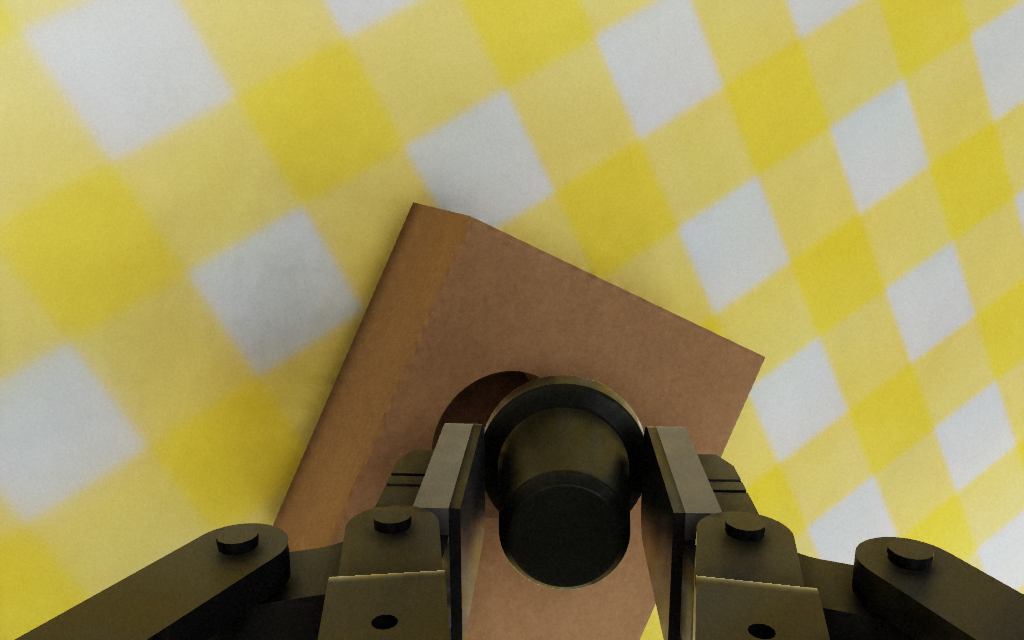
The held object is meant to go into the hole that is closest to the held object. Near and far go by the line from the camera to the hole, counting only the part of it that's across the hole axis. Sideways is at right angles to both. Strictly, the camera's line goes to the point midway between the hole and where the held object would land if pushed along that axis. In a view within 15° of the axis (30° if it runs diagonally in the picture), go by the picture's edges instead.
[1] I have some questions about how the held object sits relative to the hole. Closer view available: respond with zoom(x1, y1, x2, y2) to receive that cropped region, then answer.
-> zoom(320, 200, 760, 640)
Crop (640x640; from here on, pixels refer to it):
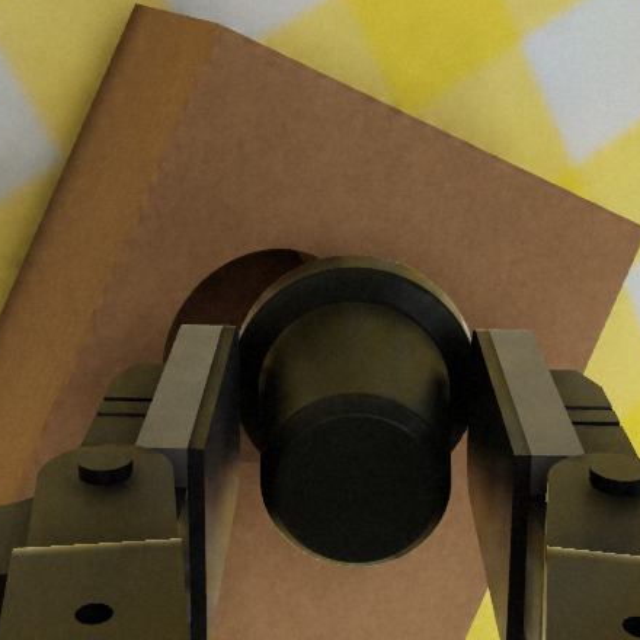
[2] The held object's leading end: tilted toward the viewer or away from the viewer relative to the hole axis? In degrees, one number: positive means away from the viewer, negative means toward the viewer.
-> 19
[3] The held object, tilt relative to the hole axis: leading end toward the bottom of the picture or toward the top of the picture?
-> Up
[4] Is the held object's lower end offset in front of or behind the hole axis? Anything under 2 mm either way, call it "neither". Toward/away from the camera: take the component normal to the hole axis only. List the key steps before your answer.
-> Leading end at (354, 364), hole at (269, 356)
Gap along the axis ≈ 18.8 mm
Pushed straight in, it lands at (295, 322)
Its miss has a component of 0.0 px away from the viewer
Scale that way ≈ 6.06 px/mm
Offset = 0.0 / 6.06 = 0.0 mm
Answer: neither
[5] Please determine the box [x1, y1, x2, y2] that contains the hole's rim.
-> [162, 249, 369, 462]
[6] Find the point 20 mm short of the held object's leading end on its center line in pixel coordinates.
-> (355, 433)
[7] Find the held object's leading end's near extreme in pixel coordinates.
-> (270, 283)
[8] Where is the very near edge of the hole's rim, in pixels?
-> (188, 295)
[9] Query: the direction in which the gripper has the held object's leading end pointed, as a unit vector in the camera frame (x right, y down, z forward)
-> [0.05, -0.25, 0.97]
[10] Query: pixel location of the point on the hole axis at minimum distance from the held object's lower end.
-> (325, 403)
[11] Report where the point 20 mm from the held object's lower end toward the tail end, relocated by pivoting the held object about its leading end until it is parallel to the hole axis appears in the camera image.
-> (431, 420)
